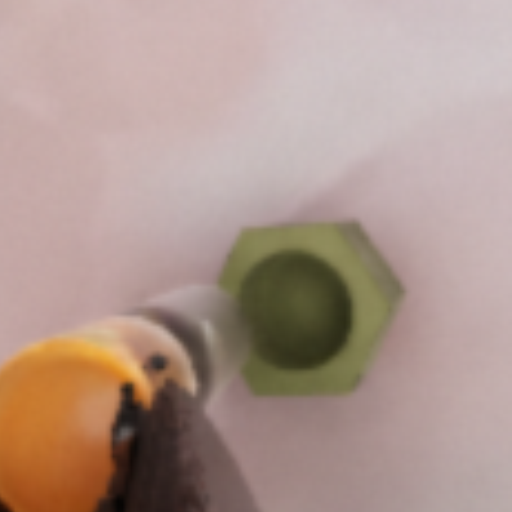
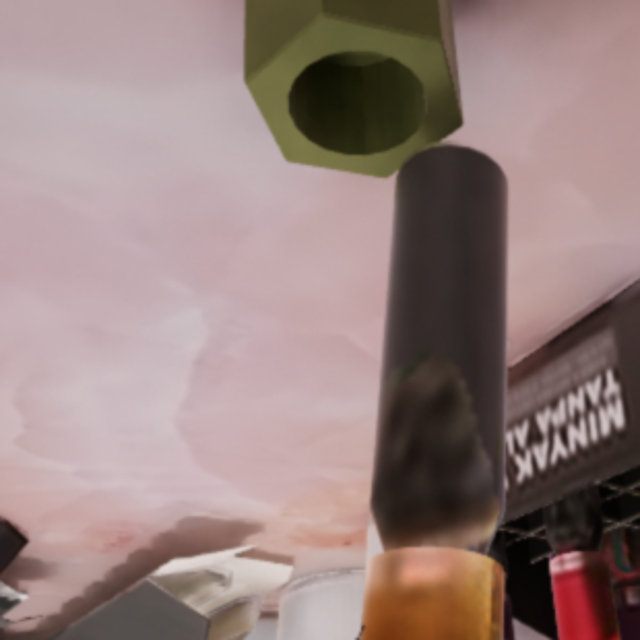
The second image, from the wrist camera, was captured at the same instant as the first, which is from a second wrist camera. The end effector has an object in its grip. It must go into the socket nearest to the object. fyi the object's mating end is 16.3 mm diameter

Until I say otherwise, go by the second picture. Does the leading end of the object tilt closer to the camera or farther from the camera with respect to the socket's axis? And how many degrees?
Farther, 2 deg

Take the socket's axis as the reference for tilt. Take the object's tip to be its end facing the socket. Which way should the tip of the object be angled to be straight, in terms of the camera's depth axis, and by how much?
Toward the camera, 2°

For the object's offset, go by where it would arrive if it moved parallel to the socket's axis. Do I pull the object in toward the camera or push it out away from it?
Pull it in toward the camera, 2.1 mm.

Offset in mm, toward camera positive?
-2.1 mm

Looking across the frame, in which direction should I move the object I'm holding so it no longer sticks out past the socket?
To the left.

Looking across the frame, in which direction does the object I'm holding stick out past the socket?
To the right.

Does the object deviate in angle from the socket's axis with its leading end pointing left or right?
Right
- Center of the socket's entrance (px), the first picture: (293, 310)
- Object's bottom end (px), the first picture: (203, 334)
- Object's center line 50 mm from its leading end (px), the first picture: (143, 376)
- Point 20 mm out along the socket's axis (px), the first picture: (270, 322)
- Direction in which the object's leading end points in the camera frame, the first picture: [0.20, 0.16, 0.97]
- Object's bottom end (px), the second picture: (452, 180)
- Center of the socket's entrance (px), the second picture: (358, 106)
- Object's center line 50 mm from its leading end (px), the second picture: (436, 499)
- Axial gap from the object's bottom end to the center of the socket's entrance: 12.8 mm
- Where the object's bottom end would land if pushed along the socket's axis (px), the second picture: (445, 111)
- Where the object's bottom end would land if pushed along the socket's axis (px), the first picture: (222, 326)

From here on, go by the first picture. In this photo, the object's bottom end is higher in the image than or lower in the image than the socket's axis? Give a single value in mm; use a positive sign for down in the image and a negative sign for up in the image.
+3.1

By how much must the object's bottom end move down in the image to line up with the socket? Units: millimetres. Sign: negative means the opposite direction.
-3.1
